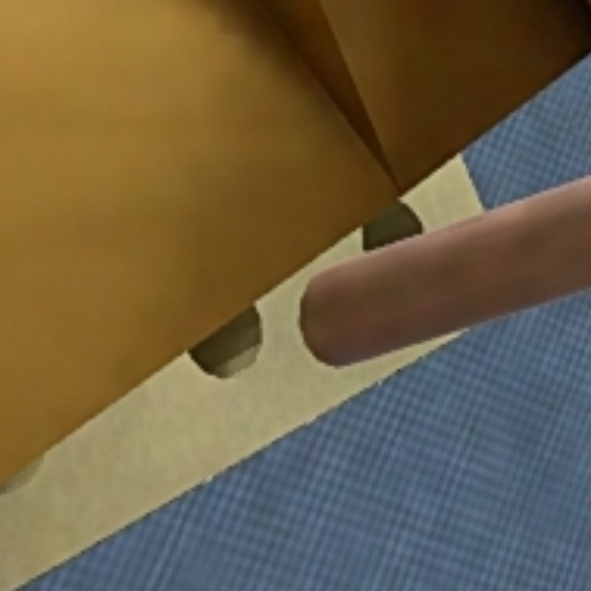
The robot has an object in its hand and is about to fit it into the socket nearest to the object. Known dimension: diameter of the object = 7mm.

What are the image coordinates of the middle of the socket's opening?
[221, 325]

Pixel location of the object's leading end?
[334, 317]

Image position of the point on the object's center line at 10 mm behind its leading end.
[430, 285]

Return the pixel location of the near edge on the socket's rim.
[183, 345]

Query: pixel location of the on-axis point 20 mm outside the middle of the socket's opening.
[430, 215]

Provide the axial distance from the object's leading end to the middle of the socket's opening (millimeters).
9.9

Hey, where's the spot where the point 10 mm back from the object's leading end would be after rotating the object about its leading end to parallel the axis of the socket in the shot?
[441, 261]

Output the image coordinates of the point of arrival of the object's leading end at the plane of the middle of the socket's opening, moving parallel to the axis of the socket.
[231, 370]

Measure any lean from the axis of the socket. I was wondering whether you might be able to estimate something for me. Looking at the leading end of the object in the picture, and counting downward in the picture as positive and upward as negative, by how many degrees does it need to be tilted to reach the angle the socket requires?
+6°

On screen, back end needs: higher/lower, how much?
Higher, 6°

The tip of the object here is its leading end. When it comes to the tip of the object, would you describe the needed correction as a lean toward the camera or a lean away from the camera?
Toward

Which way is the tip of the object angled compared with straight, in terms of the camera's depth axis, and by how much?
Away from the camera, 10°

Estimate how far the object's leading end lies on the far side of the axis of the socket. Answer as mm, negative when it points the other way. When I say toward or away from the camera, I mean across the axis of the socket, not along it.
-0.6

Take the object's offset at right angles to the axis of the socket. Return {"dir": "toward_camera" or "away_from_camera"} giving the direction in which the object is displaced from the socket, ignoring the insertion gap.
{"dir": "toward_camera"}
